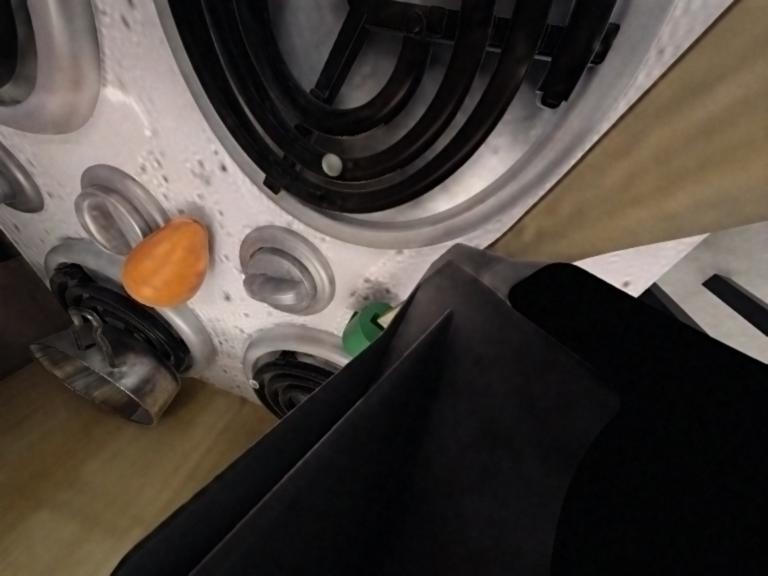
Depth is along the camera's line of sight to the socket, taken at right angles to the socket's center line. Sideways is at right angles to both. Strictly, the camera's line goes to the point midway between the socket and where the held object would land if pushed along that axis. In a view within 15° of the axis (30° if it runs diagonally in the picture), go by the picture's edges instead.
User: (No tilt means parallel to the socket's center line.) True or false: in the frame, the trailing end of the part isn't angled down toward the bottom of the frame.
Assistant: False
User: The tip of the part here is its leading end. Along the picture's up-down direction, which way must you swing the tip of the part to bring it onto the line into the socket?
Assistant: Downward
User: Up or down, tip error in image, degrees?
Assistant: Up 3°
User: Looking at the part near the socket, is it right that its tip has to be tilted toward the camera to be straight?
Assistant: Yes
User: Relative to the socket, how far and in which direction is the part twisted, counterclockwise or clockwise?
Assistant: It's twisted 6° clockwise.
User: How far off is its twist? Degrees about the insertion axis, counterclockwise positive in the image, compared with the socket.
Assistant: -6
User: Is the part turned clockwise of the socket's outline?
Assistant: Yes.
